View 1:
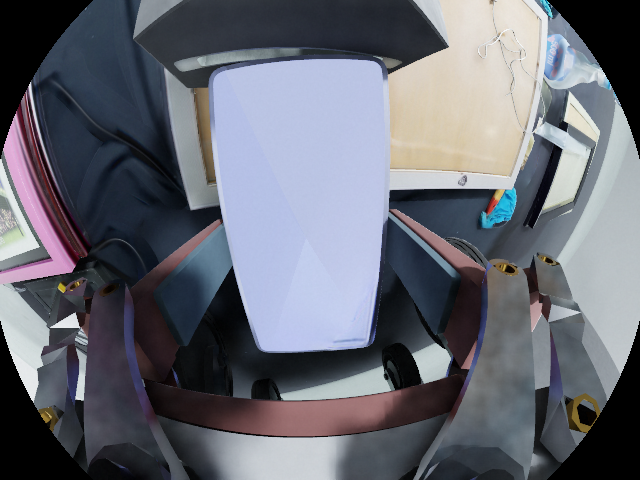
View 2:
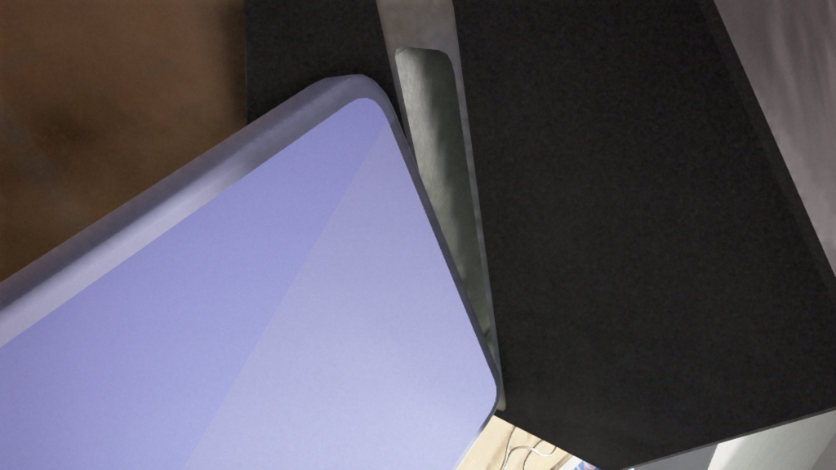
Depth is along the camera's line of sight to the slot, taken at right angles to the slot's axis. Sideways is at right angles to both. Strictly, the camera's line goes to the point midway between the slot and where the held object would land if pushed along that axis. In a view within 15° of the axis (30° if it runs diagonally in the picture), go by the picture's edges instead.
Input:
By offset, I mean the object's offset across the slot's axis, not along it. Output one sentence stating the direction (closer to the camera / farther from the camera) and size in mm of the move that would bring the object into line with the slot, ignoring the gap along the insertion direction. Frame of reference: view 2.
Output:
Move it 3 mm closer to the camera.
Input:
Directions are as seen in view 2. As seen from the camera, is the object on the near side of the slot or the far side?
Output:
far
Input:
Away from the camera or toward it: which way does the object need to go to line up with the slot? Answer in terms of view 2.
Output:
toward
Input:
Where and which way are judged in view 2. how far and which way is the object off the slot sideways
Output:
2 mm left
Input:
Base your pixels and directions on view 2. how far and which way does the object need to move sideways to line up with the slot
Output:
2 mm right
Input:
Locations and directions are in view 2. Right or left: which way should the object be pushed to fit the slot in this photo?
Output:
It should be pushed to the right.
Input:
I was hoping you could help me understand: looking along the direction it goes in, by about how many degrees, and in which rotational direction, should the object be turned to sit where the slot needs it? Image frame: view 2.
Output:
12° clockwise
